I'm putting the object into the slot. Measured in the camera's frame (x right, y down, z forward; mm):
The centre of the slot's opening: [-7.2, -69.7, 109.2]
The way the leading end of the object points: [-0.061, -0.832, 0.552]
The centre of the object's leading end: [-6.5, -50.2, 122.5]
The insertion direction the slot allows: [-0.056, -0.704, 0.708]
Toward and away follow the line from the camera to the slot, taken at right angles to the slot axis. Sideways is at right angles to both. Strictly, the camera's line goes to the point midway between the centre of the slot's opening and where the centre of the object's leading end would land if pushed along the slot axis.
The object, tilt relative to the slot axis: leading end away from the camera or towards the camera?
Towards

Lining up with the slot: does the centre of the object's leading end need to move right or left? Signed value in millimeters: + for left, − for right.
0.4

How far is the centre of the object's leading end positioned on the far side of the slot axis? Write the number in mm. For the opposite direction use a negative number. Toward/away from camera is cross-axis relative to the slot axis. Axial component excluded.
23.2
